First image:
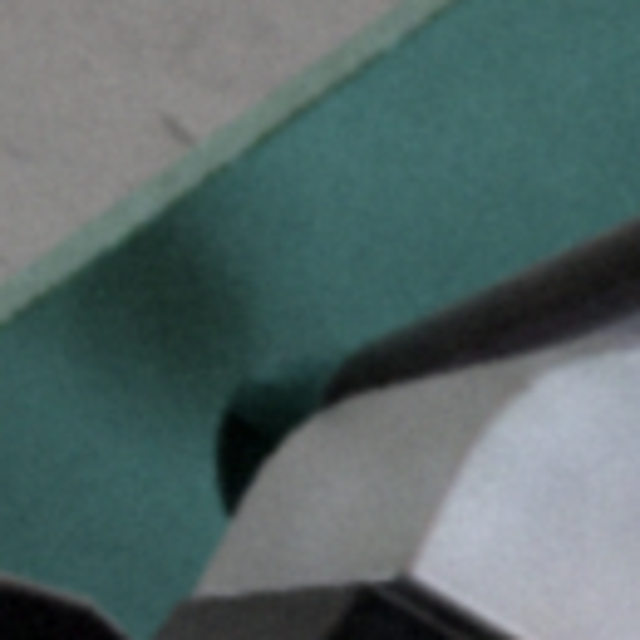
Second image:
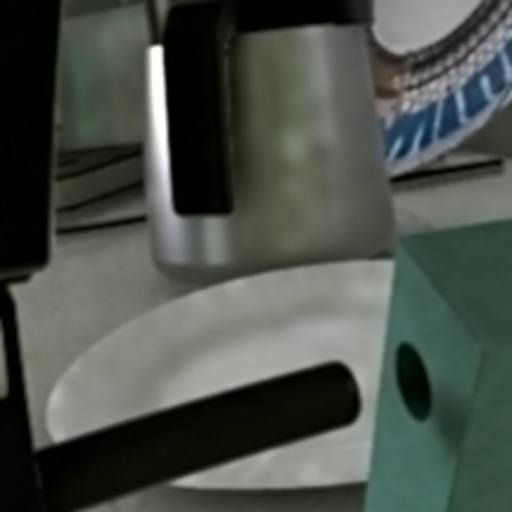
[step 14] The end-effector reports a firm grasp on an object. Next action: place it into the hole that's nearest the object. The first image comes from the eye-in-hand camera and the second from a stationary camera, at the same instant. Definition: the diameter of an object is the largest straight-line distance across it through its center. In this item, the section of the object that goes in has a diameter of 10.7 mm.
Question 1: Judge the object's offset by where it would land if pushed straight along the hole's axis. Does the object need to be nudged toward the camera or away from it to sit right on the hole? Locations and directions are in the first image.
Away from it
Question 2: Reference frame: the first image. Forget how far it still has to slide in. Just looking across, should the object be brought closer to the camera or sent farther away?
farther away
